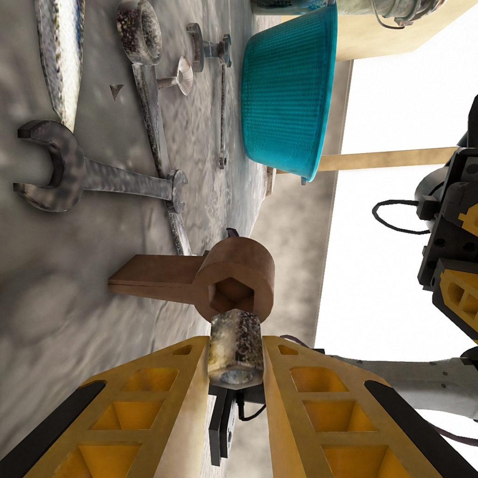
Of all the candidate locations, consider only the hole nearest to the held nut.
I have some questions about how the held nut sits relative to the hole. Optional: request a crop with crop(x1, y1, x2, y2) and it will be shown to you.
crop(160, 240, 320, 400)
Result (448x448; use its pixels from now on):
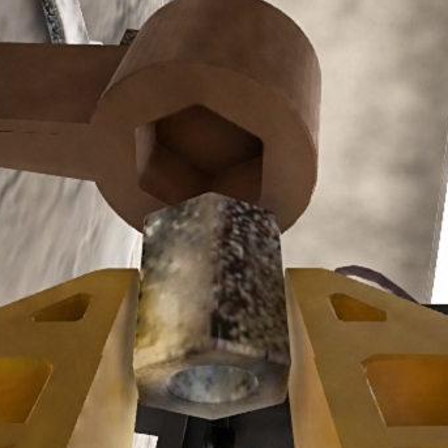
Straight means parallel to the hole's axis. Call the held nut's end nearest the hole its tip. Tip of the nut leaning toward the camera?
Yes
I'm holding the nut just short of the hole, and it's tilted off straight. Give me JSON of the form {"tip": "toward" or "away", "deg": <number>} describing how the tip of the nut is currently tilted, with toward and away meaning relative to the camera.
{"tip": "toward", "deg": 13}
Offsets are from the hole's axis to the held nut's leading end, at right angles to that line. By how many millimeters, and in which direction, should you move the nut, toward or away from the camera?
3.4 mm toward the camera
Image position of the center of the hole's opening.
(198, 164)
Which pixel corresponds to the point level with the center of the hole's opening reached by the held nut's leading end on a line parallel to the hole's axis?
(222, 190)
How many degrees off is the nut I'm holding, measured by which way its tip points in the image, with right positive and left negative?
-12°
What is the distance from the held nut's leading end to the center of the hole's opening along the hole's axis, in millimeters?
9.3 mm
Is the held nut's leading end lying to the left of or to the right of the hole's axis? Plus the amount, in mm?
Right, 4.2 mm
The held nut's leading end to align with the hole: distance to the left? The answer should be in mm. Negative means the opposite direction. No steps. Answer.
4.2
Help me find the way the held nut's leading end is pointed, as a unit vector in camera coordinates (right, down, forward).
[-0.01, -0.63, 0.77]
